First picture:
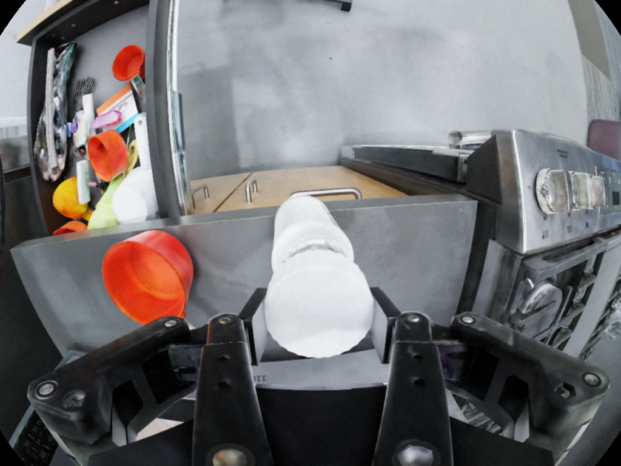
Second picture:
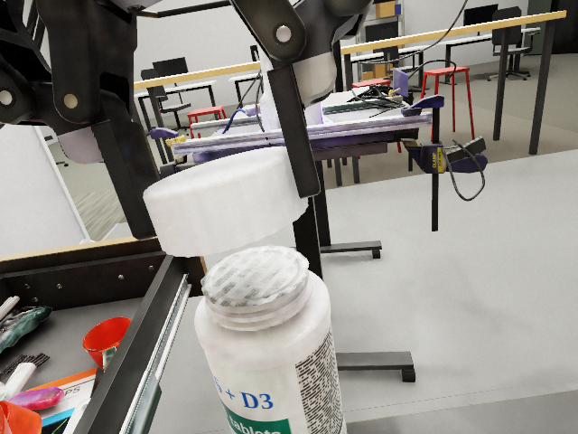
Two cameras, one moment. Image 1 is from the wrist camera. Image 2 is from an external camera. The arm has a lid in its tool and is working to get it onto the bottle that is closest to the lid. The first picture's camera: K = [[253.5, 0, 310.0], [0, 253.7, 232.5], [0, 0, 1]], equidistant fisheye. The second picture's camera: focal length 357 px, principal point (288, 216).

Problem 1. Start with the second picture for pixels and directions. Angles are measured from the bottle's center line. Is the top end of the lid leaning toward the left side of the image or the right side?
Left side
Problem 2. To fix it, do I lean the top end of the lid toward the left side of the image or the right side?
Right side
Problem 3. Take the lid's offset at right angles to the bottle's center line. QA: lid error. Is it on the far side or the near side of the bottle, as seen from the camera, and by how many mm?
Near side, 1.4 mm
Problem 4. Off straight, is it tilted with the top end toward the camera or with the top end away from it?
Top away
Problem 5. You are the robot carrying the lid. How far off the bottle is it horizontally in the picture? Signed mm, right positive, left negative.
-2.2 mm
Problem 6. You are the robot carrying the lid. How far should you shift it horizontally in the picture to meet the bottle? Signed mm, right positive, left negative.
+2.2 mm
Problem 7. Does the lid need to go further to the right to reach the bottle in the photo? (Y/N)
Y
